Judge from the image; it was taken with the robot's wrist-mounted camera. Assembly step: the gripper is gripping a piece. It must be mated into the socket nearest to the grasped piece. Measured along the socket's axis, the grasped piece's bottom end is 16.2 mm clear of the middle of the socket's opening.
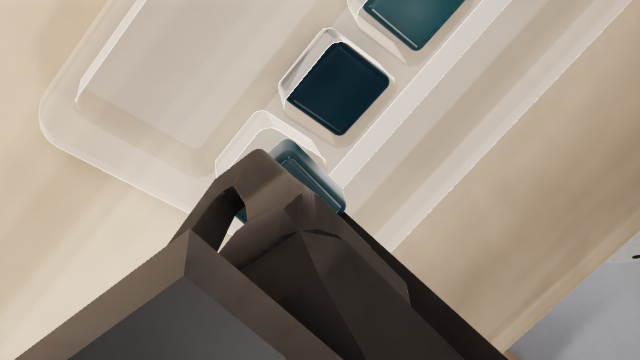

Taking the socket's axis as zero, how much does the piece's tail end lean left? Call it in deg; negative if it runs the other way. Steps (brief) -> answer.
Leading end at [285, 188]
10 mm back along its center line: [286, 209]
If it were straight, that would be at [294, 213]
The difference has a component of 6.1 px left
At about 4.49 px/mm, that's 6.1 / 4.49 = 1.4 mm
Its tail end leans asin(1.4 / 10) = 8° that way, so its leading end points right
So: +8
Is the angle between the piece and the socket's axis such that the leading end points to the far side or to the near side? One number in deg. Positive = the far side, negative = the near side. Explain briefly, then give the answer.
Leading end at [285, 188]
10 mm back along its center line: [286, 209]
If it were straight, that would be at [294, 213]
The difference has a component of 5.4 px to the near side
At about 3.57 px/mm, that's 5.4 / 3.57 = 1.5 mm
Its tail end leans asin(1.5 / 10) = 9° that way, so its leading end points to the far side
So: +9
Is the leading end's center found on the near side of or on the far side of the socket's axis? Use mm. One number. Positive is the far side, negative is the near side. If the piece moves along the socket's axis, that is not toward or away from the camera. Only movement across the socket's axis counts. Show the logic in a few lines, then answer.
Leading end at [285, 188], socket at [272, 177]
Gap along the axis ≈ 16.2 mm
Pushed straight in, it lands at [272, 153]
Its miss has a component of 22.7 px to the near side
Scale that way ≈ 3.27 px/mm
Offset = 22.7 / 3.27 = 6.9 mm
So: -6.9
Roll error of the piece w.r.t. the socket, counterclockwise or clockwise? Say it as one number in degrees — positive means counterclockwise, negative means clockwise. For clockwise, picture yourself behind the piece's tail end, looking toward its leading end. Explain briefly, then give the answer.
Across its leading end, its midline runs from [254, 214] to [317, 161]
Matched to the socket, that would run from [259, 218] to [312, 157]
So it's rolled about 9° clockwise
So: -9
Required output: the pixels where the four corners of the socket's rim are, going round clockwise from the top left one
[266, 123], [332, 164], [278, 226], [211, 191]
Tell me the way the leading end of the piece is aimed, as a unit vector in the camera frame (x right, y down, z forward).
[-0.07, -0.45, 0.89]
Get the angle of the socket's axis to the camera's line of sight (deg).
34
